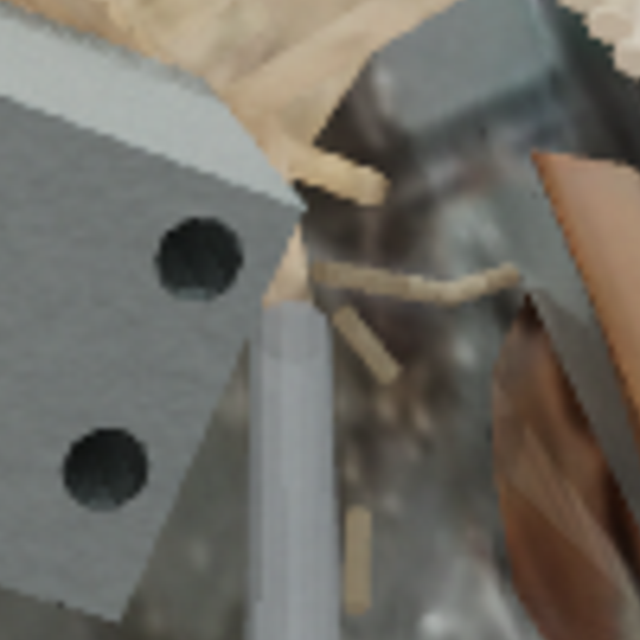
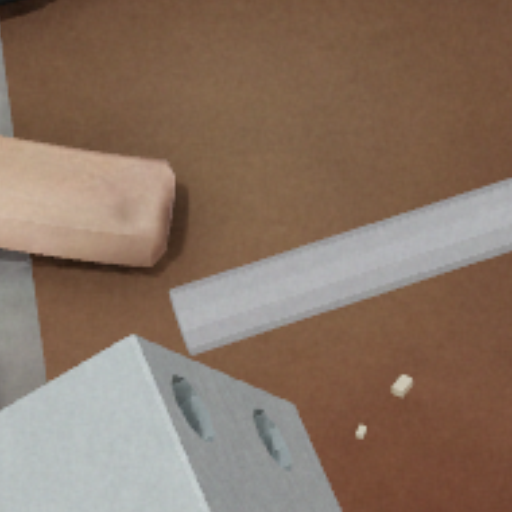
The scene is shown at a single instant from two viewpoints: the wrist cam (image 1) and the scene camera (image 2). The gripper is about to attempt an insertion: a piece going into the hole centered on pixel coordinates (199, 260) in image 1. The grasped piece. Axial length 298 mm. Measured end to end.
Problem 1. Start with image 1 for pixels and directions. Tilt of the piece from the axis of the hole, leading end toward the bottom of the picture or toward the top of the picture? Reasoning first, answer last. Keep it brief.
Leading end at x=290, y=331
30 mm back along its center line: x=292, y=551
If it were straight, that would be at x=378, y=461
The difference has a component of 89.6 px toward the bottom of the picture
At about 11.87 px/mm, that's 89.6 / 11.87 = 7.5 mm
Its tail end leans asin(7.5 / 30) = 14° that way, so its leading end points toward the top of the picture
Final answer: Up

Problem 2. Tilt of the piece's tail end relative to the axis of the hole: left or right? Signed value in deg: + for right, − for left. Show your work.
Leading end at x=290, y=331
30 mm back along its center line: x=292, y=551
If it were straight, that would be at x=378, y=461
The difference has a component of 81.0 px left
At about 12.42 px/mm, that's 81.0 / 12.42 = 6.5 mm
Its tail end leans asin(6.5 / 30) = 13° that way, so its leading end points right
Final answer: -13

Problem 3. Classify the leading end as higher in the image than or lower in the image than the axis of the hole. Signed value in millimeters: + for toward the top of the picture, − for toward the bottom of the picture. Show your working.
Leading end at x=290, y=331, hole at x=199, y=260
Gap along the axis ≈ 1.3 mm
Pushed straight in, it lands at x=287, y=326
Its miss has a component of 74.4 px toward the bottom of the picture
Scale that way ≈ 10.72 px/mm
Offset = 74.4 / 10.72 = 6.9 mm
Final answer: -6.9

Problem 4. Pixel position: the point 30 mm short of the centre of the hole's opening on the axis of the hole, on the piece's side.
x=275, y=381

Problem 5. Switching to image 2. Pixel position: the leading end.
x=179, y=323

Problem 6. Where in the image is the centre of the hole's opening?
x=193, y=408

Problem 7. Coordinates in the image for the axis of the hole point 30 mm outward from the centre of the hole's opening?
x=446, y=264

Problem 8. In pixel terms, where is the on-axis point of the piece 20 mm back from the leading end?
x=362, y=263

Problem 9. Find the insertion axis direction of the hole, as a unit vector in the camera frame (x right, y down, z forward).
[-0.85, 0.46, 0.26]

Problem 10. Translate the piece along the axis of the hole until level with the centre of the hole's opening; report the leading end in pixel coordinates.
x=169, y=329

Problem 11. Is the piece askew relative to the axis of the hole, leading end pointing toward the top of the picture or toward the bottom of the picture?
Up

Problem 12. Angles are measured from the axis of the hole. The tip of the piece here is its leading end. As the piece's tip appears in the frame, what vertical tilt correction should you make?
Tip tilted down

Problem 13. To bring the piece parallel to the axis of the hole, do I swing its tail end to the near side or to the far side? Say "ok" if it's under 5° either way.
Near side
